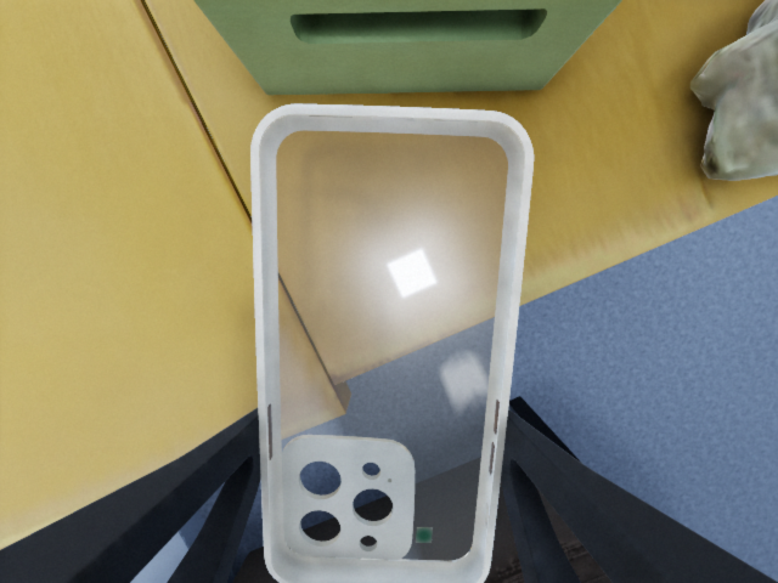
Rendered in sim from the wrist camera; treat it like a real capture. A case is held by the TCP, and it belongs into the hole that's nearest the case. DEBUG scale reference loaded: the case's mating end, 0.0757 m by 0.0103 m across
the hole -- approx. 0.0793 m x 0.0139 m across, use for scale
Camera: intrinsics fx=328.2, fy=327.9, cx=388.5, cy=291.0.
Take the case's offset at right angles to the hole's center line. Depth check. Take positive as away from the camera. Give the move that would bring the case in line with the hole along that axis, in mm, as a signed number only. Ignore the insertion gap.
+22.0
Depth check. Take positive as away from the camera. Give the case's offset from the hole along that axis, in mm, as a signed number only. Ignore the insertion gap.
-22.0
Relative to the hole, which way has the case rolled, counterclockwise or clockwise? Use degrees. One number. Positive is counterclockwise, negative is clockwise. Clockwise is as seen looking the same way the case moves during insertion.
0
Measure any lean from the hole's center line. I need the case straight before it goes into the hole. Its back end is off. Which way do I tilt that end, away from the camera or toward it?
Toward the camera.
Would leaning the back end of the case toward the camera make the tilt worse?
No
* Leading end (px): (393, 109)
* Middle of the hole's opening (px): (416, 27)
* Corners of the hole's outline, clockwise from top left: (286, 14), (551, 8), (531, 39), (299, 44)
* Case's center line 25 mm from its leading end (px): (389, 206)
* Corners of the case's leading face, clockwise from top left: (273, 99), (513, 107), (502, 119), (284, 112)
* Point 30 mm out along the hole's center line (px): (417, 125)
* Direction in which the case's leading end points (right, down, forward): [0.03, -0.98, -0.17]
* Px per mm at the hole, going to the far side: 2.2
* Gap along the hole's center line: 33.9 mm
